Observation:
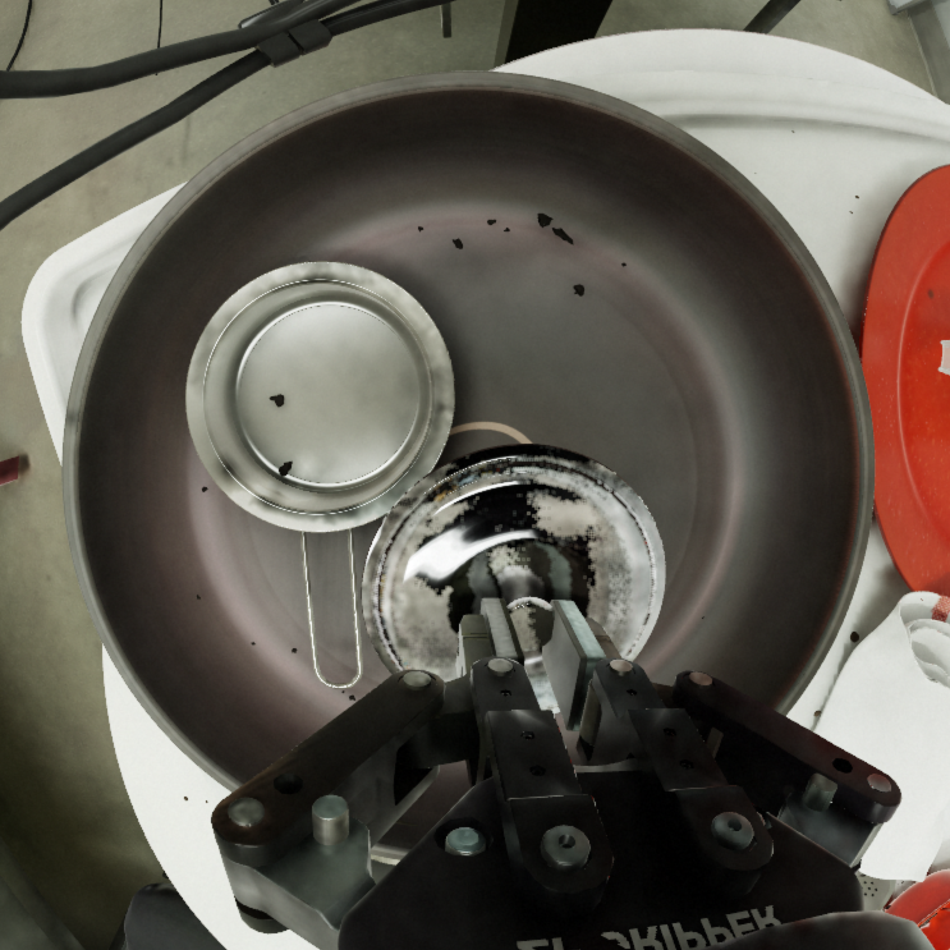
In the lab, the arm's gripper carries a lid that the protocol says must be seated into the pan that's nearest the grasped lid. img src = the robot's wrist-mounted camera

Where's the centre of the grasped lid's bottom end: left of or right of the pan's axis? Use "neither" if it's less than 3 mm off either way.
Right
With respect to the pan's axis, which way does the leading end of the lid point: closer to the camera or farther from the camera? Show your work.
If it were straight, the lid would be seen about 23° from end-on
It's seen about 29° from end-on
Its back end leans 29 - 23 = 6° farther from the camera, so its leading end points closer to the camera
So: Closer
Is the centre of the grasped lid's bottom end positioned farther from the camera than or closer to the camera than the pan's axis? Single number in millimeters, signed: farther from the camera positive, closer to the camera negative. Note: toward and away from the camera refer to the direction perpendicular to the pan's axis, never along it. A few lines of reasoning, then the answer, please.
Leading end at (518, 598), pan at (483, 534)
Gap along the axis ≈ 13.7 mm
Pushed straight in, it lands at (514, 582)
Its miss has a component of 54.7 px farther from the camera
Scale that way ≈ 2.89 px/mm
Offset = 54.7 / 2.89 = 18.9 mm
So: 18.9
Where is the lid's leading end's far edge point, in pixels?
(545, 714)
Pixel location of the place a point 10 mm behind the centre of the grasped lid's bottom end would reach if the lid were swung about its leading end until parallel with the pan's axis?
(522, 611)
